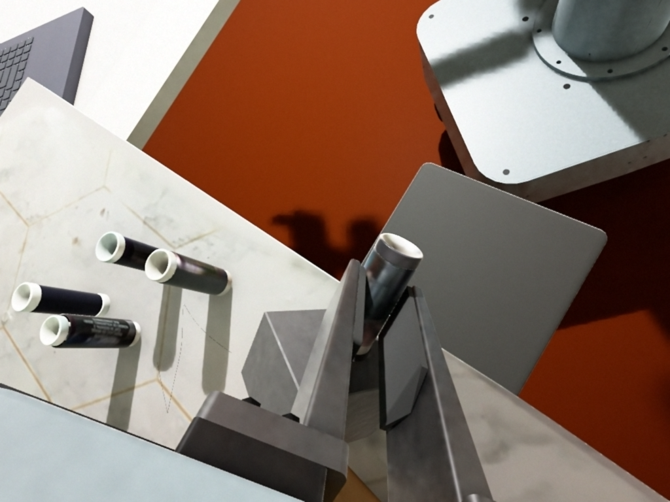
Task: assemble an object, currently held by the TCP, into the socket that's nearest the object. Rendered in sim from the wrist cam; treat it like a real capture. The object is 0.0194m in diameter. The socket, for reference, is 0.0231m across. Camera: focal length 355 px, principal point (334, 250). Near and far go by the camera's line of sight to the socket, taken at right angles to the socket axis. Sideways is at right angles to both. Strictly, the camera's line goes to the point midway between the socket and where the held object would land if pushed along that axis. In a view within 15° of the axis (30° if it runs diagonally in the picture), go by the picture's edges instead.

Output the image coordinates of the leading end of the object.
(350, 339)
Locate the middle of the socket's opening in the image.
(348, 341)
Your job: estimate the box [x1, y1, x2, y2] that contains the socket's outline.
[324, 323, 370, 361]
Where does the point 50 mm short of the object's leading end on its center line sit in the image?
(400, 248)
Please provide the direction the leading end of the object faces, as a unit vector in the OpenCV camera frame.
[-0.39, 0.83, 0.40]
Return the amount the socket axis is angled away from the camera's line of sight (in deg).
51°
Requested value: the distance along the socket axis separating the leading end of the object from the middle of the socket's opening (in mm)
1.9 mm
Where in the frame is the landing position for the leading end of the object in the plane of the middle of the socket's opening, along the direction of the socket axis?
(348, 342)
